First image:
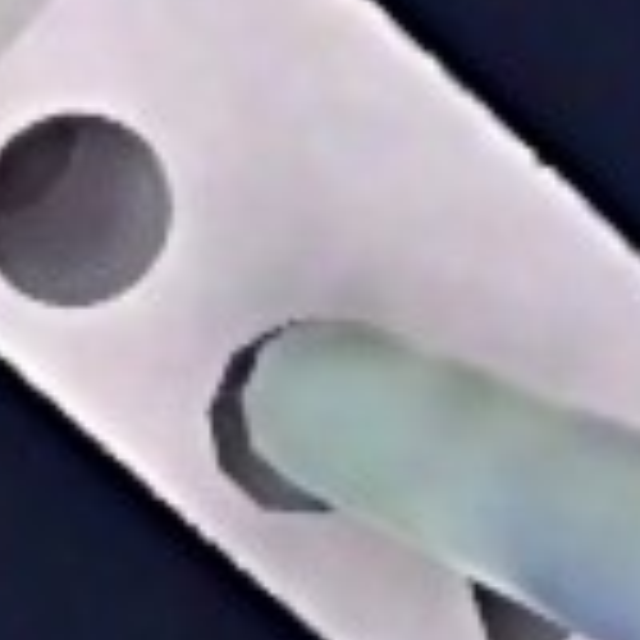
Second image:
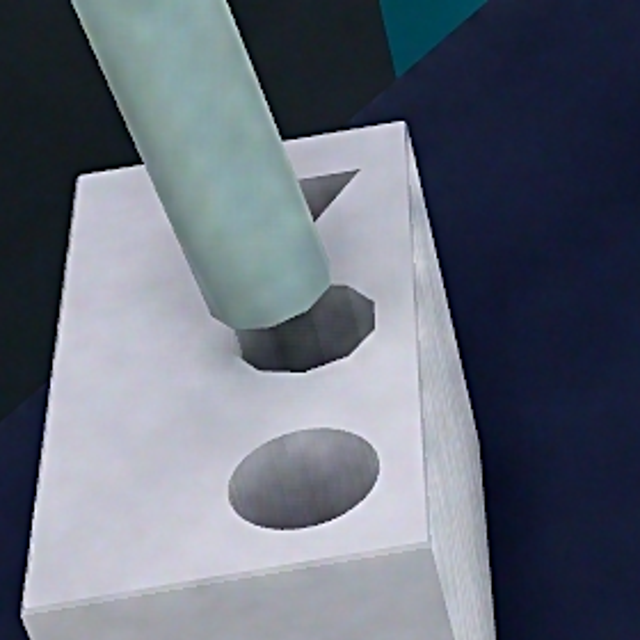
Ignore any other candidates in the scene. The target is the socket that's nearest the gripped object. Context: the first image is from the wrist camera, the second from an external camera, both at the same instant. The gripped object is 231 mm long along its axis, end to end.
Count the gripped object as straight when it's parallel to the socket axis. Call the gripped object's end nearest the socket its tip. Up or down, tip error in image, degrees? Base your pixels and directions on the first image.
Down 4°
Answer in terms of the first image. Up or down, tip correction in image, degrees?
Up 4°
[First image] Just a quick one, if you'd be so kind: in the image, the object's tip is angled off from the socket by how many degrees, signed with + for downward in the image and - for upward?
+4°
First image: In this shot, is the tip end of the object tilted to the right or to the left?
It's tilted to the left.
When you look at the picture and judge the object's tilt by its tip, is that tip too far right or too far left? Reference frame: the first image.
The tip is too far left.
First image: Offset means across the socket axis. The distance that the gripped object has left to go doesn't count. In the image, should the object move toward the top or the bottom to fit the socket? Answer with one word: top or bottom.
bottom
